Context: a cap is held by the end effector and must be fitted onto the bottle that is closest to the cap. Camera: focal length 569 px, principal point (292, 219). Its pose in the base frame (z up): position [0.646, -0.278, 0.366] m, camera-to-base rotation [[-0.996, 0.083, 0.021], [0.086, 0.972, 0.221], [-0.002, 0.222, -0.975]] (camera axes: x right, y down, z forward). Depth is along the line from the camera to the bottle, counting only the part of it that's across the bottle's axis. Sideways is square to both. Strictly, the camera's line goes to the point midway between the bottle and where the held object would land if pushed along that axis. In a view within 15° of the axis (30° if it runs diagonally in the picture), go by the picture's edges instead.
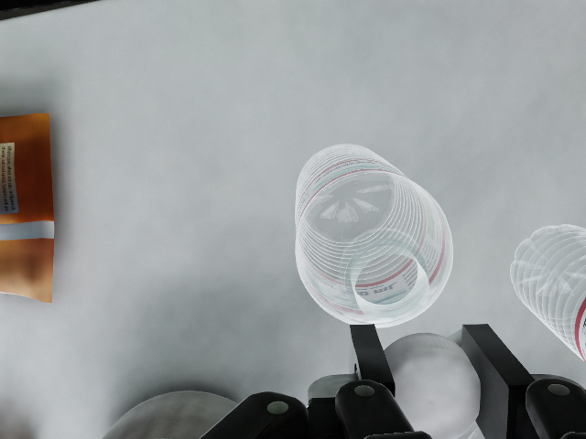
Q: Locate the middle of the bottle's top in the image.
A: (386, 279)

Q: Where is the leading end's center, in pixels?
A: (422, 379)

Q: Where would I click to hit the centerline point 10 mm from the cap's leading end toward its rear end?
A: (430, 398)

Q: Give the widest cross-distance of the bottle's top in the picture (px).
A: 85 px

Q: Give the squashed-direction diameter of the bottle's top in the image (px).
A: 78 px

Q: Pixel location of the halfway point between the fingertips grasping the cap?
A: (416, 354)

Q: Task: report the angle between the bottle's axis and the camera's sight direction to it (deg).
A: 21°

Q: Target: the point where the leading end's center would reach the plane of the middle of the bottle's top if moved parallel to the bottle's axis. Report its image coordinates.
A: (396, 320)

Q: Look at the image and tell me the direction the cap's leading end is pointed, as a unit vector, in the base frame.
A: [-0.01, 0.02, -1.00]

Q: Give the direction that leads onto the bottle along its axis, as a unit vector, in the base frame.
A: [0.00, 0.00, -1.00]

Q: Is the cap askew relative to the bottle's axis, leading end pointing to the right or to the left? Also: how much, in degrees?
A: 0°

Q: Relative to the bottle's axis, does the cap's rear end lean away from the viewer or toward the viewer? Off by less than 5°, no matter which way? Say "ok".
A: ok

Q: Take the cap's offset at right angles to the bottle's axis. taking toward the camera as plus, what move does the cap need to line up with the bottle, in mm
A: +15.3 mm

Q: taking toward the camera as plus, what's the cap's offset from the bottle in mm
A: -15.3 mm

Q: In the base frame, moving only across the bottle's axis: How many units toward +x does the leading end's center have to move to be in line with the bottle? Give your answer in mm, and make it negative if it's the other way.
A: 2.5
